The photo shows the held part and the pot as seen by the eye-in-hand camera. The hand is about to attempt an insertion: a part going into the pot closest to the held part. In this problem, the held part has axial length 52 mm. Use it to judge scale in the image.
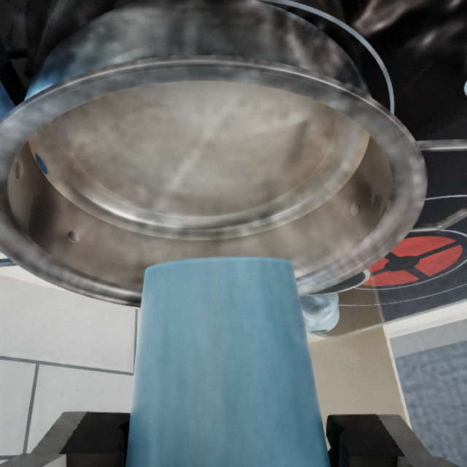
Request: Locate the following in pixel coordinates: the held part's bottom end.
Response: [219, 267]

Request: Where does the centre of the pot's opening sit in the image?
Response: [201, 235]

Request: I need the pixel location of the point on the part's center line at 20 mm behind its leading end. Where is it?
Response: [223, 363]

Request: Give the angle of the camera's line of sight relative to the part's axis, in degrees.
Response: 82

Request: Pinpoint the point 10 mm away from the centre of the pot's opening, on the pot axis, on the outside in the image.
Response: [201, 273]

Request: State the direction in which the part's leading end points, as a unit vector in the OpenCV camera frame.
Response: [-0.05, -0.98, 0.21]

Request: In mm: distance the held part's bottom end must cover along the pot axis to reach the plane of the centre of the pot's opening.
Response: 11 mm

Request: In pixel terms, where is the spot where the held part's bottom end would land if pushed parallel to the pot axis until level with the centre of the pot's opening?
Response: [217, 225]

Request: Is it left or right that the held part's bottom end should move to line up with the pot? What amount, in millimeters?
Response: 4 mm left

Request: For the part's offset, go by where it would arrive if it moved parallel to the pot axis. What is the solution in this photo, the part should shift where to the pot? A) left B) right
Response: A

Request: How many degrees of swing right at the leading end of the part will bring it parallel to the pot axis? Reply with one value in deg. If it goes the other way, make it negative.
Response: 0

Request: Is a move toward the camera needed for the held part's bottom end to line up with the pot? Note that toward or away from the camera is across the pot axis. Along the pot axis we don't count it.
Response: No

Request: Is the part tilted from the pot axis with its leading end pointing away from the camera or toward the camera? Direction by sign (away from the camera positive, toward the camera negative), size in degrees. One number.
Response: -18
